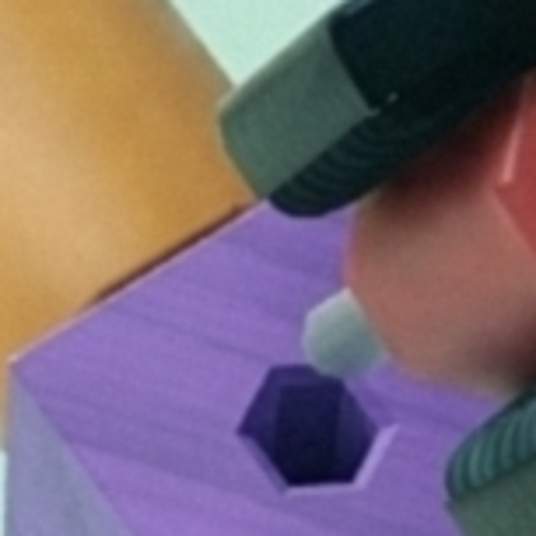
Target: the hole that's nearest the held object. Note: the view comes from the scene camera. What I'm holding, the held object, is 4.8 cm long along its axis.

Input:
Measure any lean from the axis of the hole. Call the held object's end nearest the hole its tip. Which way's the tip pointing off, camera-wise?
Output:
Away from the camera.
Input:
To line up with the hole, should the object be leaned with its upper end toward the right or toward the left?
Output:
Its upper end should be leaned toward the left.
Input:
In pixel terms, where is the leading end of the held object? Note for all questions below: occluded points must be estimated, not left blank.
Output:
x=325, y=349
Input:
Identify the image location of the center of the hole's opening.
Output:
x=316, y=429
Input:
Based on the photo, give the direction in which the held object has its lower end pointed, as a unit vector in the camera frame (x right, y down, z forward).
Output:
[-0.24, 0.15, 0.96]
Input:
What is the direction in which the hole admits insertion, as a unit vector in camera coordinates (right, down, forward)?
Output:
[0.01, 0.39, 0.92]
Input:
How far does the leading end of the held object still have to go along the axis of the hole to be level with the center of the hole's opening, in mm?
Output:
9.5 mm
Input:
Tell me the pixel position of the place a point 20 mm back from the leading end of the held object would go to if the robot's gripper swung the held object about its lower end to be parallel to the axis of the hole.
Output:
x=344, y=176
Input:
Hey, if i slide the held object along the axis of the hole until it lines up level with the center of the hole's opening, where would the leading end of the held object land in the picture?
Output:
x=316, y=425
